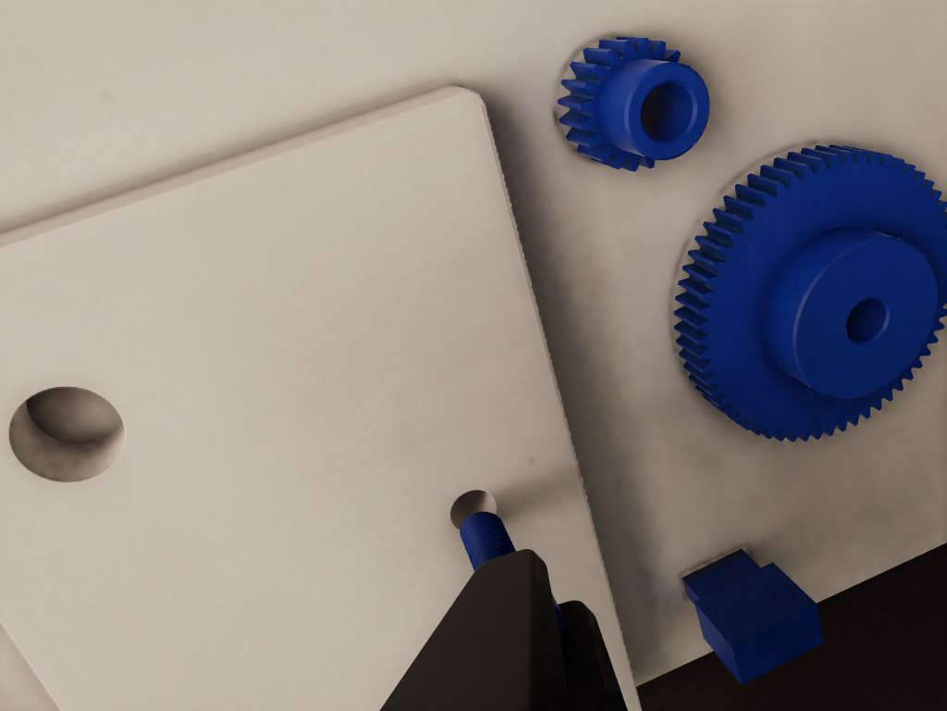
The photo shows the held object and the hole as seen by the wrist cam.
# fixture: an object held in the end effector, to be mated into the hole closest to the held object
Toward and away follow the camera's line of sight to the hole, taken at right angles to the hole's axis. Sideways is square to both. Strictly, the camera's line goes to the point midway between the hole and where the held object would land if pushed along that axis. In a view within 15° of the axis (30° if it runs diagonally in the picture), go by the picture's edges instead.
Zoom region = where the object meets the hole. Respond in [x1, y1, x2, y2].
[440, 450, 560, 570]
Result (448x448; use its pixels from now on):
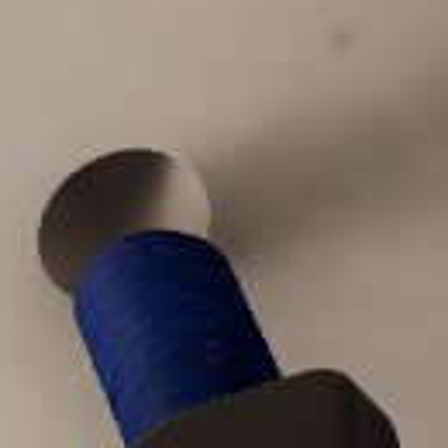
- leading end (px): (151,291)
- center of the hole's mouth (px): (124,228)
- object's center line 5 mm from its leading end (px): (178,351)
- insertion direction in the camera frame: [-0.28, -0.35, 0.89]
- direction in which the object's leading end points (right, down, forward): [-0.25, -0.41, 0.88]
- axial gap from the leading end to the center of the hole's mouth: 5 mm
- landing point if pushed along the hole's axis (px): (123,238)
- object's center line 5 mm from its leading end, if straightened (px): (181,345)
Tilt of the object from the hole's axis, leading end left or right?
right
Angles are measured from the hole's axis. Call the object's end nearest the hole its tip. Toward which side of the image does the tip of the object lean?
Right
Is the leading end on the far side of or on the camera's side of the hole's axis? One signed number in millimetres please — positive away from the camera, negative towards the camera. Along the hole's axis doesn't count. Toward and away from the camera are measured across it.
0
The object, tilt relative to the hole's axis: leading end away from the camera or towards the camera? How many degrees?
2° towards
